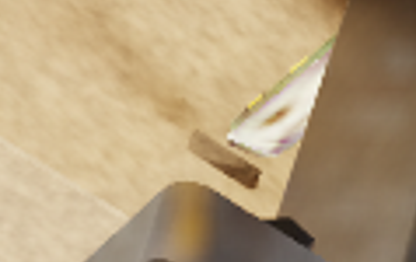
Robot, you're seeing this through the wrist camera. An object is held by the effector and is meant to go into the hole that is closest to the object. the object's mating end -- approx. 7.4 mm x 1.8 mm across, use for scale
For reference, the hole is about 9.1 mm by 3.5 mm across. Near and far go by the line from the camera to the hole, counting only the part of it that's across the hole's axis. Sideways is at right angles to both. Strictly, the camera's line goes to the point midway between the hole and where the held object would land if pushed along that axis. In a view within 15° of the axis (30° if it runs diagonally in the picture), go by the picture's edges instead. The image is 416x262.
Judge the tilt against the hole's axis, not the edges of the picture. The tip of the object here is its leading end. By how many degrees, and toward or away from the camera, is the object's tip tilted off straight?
4 degrees, away from the camera.
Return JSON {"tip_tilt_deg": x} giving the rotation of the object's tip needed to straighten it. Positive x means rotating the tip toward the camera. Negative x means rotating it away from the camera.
{"tip_tilt_deg": 4}
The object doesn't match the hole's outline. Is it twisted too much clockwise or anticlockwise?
anticlockwise
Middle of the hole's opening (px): (224, 160)
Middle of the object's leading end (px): (245, 148)
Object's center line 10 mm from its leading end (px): (297, 106)
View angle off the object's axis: 43 degrees
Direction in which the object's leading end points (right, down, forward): [-0.53, 0.46, 0.71]
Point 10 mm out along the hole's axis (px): (276, 112)
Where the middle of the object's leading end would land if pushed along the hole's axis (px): (228, 163)
